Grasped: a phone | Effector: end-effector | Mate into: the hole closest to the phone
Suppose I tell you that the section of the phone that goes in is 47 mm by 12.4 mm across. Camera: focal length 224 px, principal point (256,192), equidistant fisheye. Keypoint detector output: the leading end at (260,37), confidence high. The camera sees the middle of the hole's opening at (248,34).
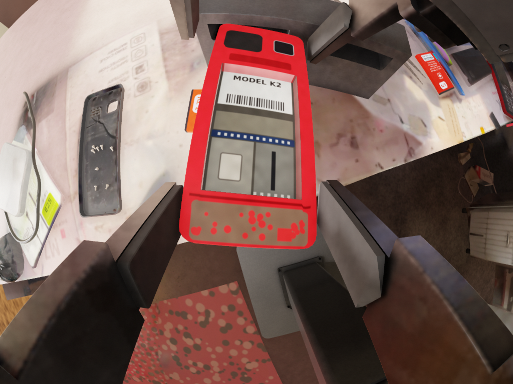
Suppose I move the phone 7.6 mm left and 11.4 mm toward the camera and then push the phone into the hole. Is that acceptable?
No. That move goes the wrong way. Tilt the phone's rear end 4 degrees left and 13 degrees away from the camera, pivoting on its leading end. Roll it 10 degrees counterclockwise, as seen from its rear end. Shift the phone 7.6 mm left and 11.4 mm away from the camera. Then guide it straight in.
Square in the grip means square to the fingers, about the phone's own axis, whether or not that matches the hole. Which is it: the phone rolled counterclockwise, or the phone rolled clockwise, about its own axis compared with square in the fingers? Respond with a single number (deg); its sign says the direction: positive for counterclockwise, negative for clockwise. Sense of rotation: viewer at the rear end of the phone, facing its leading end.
-10
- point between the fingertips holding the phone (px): (251,201)
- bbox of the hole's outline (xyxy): [207, 23, 289, 47]
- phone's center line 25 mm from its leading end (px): (258,63)
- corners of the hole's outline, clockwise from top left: (207,23), (289,30), (286,47), (211,40)
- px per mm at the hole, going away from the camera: 1.0
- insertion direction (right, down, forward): [0.15, -0.99, 0.07]
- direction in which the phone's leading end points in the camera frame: [0.05, -0.96, 0.27]
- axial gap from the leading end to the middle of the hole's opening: 11.2 mm
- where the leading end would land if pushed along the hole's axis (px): (262,24)
